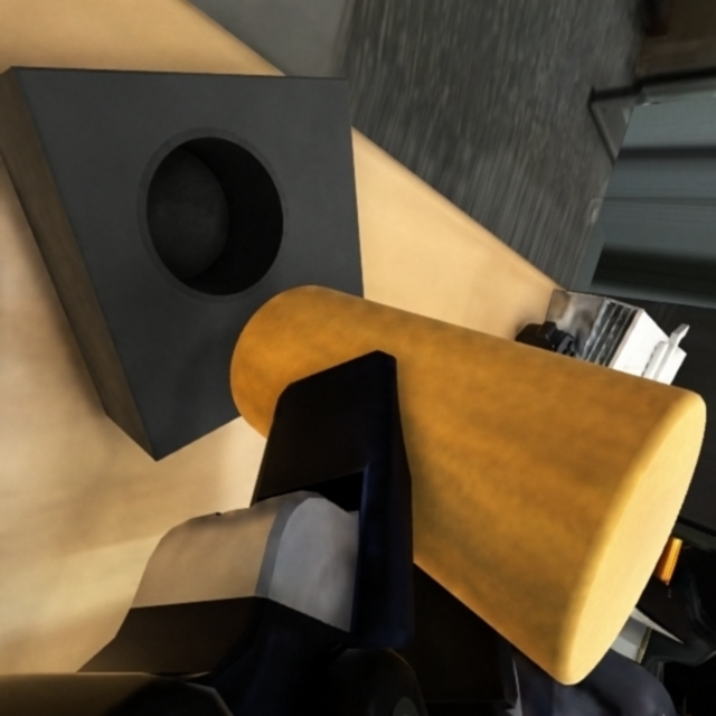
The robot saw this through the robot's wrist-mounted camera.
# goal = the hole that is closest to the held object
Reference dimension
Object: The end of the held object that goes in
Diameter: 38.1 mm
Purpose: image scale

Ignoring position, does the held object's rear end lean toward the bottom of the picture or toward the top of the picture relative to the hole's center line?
Down
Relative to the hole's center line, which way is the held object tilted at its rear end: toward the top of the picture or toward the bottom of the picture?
Down
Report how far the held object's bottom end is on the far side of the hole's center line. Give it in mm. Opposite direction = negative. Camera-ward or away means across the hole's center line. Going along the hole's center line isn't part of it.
+10.9
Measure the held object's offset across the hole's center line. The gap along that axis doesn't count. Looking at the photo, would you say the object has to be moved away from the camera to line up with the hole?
No
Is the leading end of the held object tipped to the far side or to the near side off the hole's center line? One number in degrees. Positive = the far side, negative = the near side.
+6
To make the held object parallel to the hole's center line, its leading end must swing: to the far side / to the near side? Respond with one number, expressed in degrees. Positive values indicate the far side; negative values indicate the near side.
-6
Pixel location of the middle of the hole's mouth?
[223, 220]
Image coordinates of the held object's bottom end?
[302, 363]
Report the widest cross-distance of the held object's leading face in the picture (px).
159
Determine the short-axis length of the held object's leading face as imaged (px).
124
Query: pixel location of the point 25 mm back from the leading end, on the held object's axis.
[372, 400]
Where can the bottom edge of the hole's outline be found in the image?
[206, 294]
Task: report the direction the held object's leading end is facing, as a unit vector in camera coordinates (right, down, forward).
[-0.65, -0.29, 0.71]
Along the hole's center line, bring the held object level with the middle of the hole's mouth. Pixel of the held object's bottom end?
[233, 334]
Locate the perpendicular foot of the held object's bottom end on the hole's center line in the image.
[298, 229]
